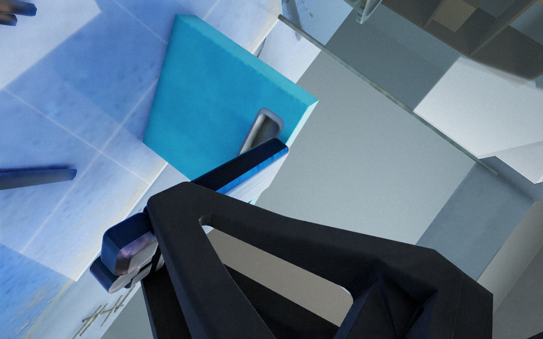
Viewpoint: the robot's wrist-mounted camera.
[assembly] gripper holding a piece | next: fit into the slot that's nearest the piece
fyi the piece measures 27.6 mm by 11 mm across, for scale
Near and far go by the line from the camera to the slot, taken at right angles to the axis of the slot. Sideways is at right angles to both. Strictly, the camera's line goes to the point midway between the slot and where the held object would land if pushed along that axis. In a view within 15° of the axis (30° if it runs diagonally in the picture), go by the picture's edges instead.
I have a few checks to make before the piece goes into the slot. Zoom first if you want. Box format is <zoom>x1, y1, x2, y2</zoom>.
<zoom>120, 40, 400, 320</zoom>
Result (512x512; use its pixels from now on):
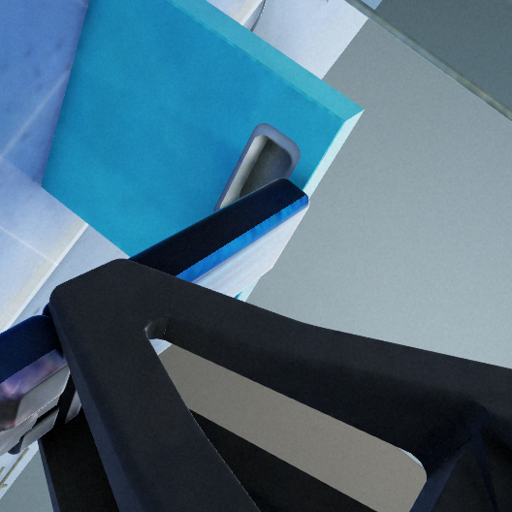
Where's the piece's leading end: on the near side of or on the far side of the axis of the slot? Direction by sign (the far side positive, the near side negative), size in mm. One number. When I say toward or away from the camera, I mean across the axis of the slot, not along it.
-1.8
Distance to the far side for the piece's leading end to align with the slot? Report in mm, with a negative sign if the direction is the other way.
+1.8
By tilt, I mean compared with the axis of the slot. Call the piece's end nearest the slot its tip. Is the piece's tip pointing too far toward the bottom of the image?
Yes
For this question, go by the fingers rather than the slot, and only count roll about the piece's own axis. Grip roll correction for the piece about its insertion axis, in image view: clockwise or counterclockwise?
counterclockwise
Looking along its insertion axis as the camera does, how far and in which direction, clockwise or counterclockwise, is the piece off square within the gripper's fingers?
It's 3° clockwise off square in the fingers.
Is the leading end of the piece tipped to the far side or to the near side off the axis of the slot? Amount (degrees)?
5° to the near side
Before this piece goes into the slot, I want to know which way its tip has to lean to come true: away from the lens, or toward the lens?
Away from the lens
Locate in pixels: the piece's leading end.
(278, 222)
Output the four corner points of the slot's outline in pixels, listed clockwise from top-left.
(258, 129), (295, 156), (250, 236), (217, 211)
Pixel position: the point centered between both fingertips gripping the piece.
(71, 331)
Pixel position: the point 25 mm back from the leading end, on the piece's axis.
(221, 260)
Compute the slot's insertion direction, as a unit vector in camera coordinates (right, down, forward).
[0.43, -0.38, 0.82]
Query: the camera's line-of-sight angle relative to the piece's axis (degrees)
39
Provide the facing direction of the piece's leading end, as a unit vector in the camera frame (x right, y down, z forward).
[0.52, -0.36, 0.77]
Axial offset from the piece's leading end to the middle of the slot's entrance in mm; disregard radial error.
3.8 mm
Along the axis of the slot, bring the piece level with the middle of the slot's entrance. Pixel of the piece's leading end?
(284, 217)
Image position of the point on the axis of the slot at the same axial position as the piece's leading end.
(247, 190)
